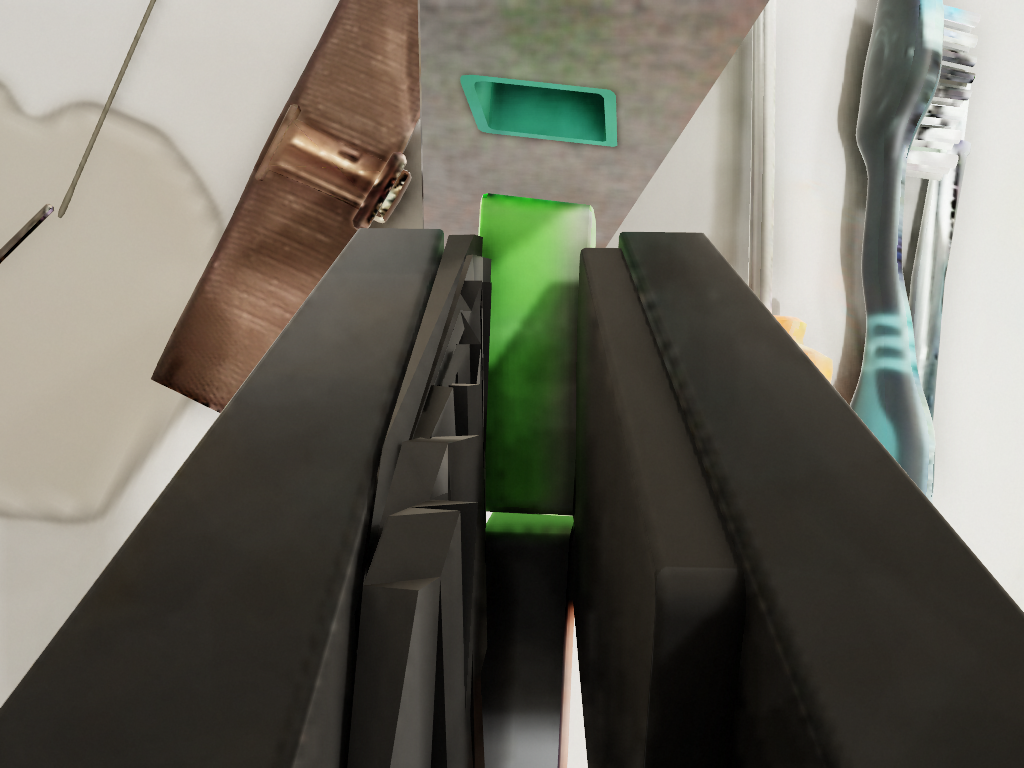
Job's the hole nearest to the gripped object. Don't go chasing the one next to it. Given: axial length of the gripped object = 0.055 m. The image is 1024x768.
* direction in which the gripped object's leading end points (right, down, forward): [0.05, -1.00, 0.07]
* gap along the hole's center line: 7.6 mm
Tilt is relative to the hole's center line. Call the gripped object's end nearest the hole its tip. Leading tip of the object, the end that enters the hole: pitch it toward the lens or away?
Away
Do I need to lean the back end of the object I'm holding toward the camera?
Yes.
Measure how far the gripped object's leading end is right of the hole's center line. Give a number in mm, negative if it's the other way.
0.3
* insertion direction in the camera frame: [0.07, -0.99, 0.13]
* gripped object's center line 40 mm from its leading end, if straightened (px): x=504, y=701
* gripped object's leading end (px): x=541, y=201
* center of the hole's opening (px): x=544, y=113
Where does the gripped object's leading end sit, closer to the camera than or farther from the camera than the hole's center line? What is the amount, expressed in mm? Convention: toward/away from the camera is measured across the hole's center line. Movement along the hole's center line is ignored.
farther, 0.2 mm
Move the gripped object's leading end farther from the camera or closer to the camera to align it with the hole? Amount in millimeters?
closer, 0.2 mm
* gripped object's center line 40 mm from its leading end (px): x=519, y=695
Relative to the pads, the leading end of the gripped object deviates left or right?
right
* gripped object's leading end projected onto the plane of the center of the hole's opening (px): x=547, y=114
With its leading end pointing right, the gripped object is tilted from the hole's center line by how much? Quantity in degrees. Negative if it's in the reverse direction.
-1.6
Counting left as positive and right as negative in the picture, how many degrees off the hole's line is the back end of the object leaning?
-1.6°
